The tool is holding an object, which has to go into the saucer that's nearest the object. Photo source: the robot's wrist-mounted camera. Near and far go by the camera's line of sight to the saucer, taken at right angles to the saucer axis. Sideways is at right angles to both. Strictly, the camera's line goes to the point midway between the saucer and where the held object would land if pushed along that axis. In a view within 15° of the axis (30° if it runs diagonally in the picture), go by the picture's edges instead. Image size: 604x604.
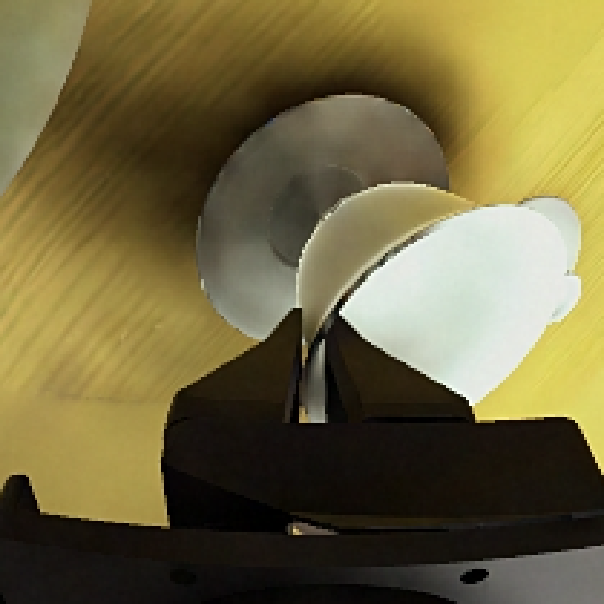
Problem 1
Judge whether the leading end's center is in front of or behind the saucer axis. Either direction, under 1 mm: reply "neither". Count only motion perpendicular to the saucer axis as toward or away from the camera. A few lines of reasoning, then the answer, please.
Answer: Leading end at (358, 236), saucer at (334, 230)
Gap along the axis ≈ 2.8 mm
Pushed straight in, it lands at (354, 232)
Its miss has a component of 15.7 px away from the viewer
Scale that way ≈ 2.32 px/mm
Offset = 15.7 / 2.32 = 6.8 mm
So: behind

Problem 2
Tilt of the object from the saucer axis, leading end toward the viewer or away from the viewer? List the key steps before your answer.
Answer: If it were straight, the object would be seen about 41° from end-on
It's seen about 46° from end-on
Its tail end leans 46 - 41 = 5° away from the viewer, so its leading end points toward the viewer
So: toward
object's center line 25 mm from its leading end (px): (397, 281)
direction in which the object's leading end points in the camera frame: [-0.50, -0.48, 0.72]
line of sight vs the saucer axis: 40°
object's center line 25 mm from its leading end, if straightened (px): (397, 275)
